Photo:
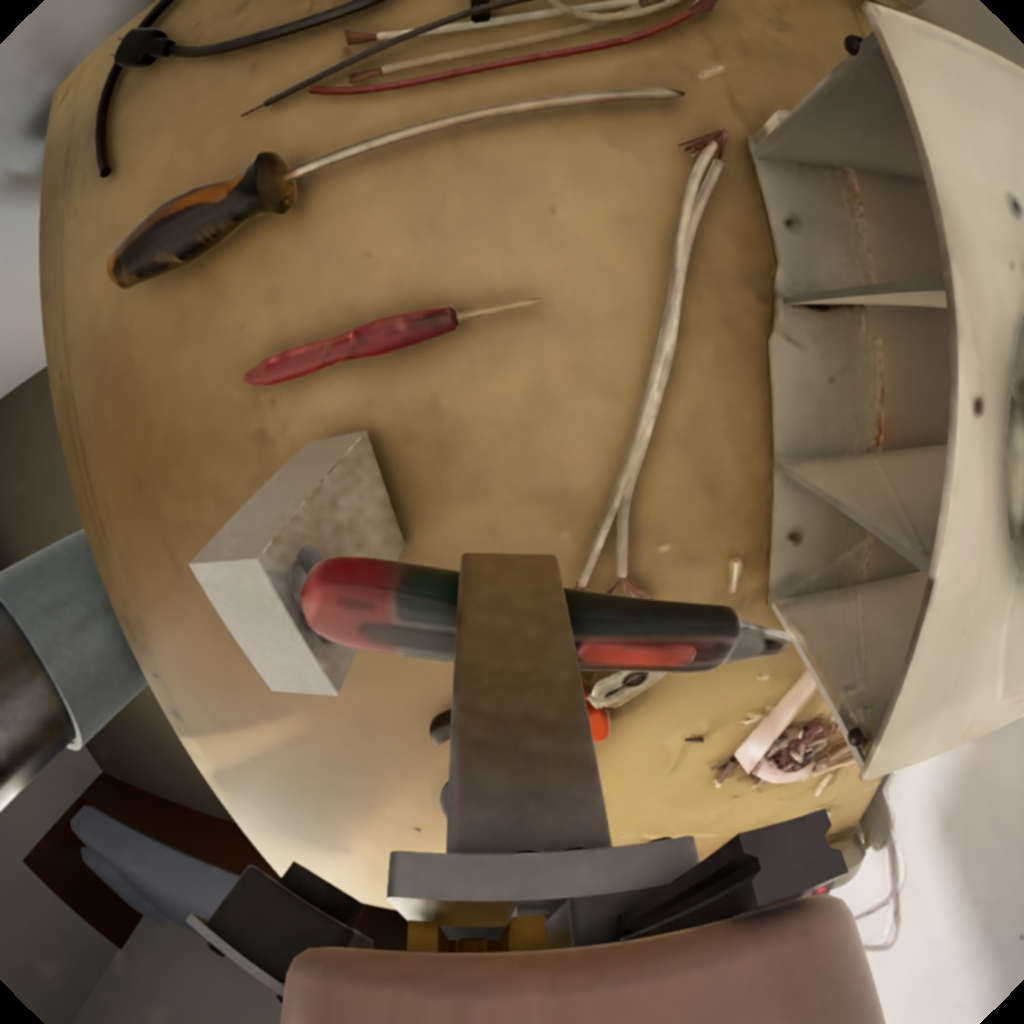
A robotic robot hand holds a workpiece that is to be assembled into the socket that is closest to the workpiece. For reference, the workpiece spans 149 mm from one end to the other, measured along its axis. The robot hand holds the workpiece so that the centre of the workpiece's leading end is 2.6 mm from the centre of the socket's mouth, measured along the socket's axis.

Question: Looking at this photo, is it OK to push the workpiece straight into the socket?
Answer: No. Tilt the workpiece's tail end 11° toward the top of the picture and 10° nearer to the camera, pivoting on its leading end. Shift the workpiece 8 mm further from the camera. Then guide it straight in.
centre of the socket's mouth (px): (319, 596)
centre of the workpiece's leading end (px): (312, 596)
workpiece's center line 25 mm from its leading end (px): (388, 608)
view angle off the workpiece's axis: 66°
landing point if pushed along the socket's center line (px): (305, 597)
